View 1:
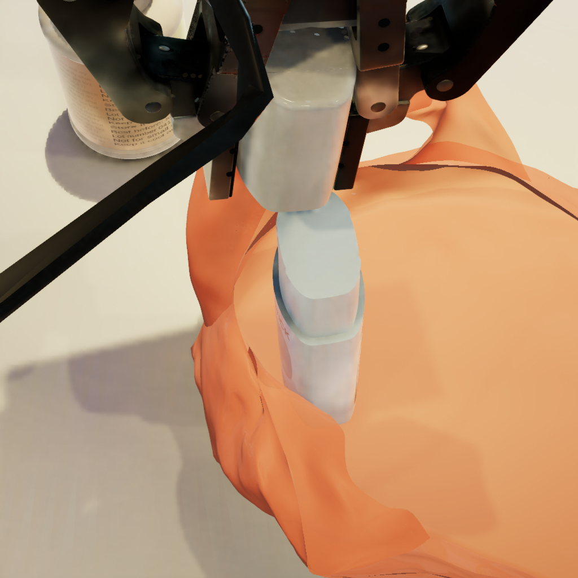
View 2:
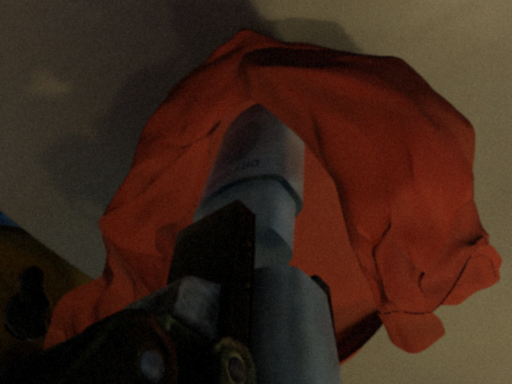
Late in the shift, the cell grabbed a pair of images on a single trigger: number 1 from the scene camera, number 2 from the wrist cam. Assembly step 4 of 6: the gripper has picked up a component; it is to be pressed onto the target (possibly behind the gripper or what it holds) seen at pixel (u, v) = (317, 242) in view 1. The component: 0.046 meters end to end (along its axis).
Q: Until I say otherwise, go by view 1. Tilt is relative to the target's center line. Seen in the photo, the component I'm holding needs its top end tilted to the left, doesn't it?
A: Yes
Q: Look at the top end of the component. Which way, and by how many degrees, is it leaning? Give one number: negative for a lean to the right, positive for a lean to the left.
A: -7°
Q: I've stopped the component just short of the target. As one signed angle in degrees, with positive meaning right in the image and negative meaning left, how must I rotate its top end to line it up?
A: -7°
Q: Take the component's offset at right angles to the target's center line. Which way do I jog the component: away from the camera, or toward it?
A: toward
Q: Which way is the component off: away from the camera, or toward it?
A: away
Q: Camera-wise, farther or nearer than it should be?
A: Farther
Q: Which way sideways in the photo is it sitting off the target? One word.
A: left
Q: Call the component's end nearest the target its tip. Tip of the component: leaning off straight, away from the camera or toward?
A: Toward
